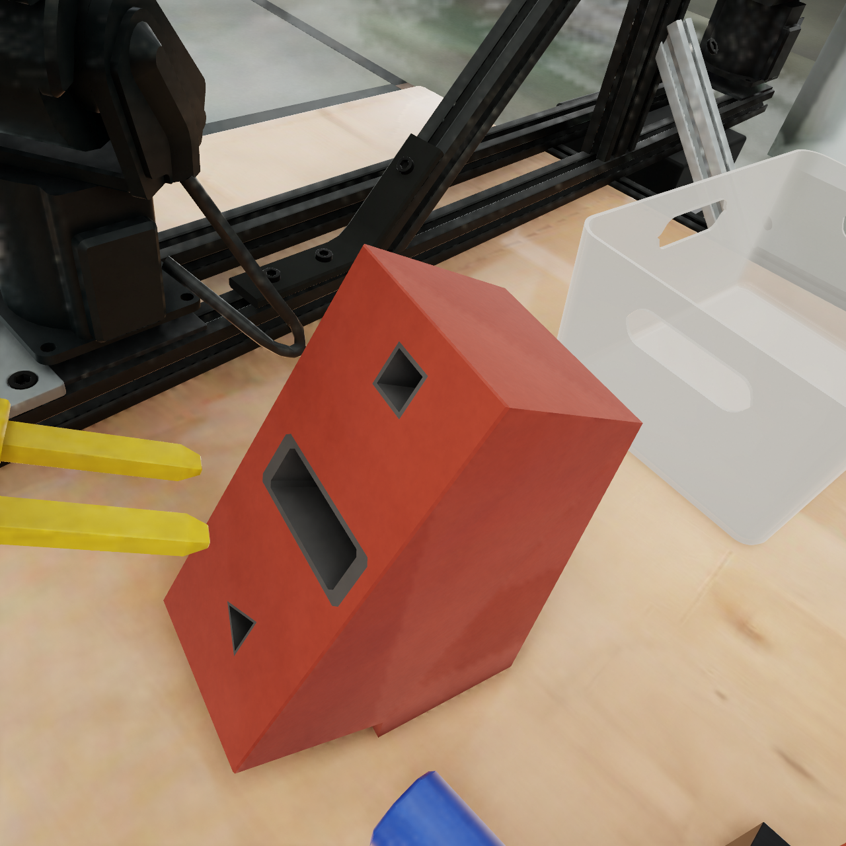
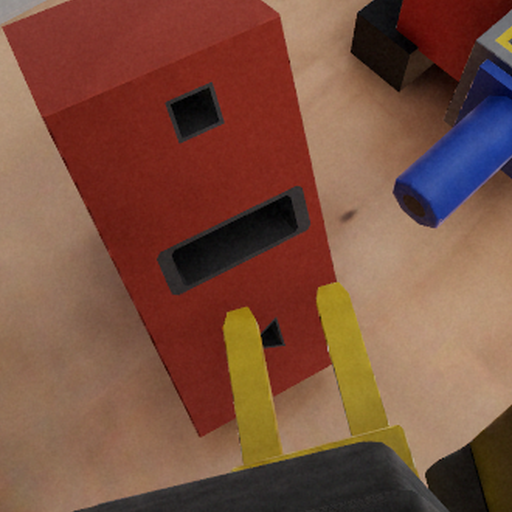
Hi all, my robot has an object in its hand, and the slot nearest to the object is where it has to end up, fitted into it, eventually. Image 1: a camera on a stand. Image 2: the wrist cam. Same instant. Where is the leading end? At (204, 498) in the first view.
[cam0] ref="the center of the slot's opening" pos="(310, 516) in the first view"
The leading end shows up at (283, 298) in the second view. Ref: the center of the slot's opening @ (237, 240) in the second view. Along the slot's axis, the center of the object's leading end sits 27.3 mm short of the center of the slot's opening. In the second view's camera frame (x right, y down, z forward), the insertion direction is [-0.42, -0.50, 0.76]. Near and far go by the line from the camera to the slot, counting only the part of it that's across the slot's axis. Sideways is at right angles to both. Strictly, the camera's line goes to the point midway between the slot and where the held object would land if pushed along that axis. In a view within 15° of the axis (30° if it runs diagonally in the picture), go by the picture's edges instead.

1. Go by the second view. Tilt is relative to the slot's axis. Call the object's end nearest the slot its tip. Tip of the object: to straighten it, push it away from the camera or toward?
Away
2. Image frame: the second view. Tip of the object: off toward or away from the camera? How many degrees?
Toward, 4°
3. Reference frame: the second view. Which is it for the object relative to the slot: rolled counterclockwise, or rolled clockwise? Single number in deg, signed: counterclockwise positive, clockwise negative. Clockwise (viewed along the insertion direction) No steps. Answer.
3
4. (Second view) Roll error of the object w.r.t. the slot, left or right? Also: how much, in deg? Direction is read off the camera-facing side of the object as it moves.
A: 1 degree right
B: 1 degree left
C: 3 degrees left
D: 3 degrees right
C
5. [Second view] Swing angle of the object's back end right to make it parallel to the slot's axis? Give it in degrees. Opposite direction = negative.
19
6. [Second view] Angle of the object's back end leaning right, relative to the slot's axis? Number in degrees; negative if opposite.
-19
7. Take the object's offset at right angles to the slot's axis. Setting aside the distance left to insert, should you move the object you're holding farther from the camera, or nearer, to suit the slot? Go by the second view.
Farther
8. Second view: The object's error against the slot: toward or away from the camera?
Toward
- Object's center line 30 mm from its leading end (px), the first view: (17, 479)
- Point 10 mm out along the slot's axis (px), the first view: (271, 518)
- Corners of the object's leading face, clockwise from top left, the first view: (201, 451), (211, 542), (207, 552), (198, 461)
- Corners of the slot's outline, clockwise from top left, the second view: (170, 252), (289, 193), (298, 230), (184, 287)
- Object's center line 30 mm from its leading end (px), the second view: (315, 439)
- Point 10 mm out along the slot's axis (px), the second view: (254, 266)
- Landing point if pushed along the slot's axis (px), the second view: (230, 223)
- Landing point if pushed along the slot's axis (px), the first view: (322, 495)
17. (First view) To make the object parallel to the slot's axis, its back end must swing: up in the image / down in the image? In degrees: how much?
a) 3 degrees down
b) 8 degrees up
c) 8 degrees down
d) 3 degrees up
c
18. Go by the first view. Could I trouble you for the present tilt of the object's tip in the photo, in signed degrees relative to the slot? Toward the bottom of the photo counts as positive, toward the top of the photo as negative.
+8°
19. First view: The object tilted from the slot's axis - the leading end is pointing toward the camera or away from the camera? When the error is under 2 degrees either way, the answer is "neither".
Toward
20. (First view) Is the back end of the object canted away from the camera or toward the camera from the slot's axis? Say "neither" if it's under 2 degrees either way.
Away
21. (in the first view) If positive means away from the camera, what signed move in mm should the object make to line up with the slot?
+4 mm
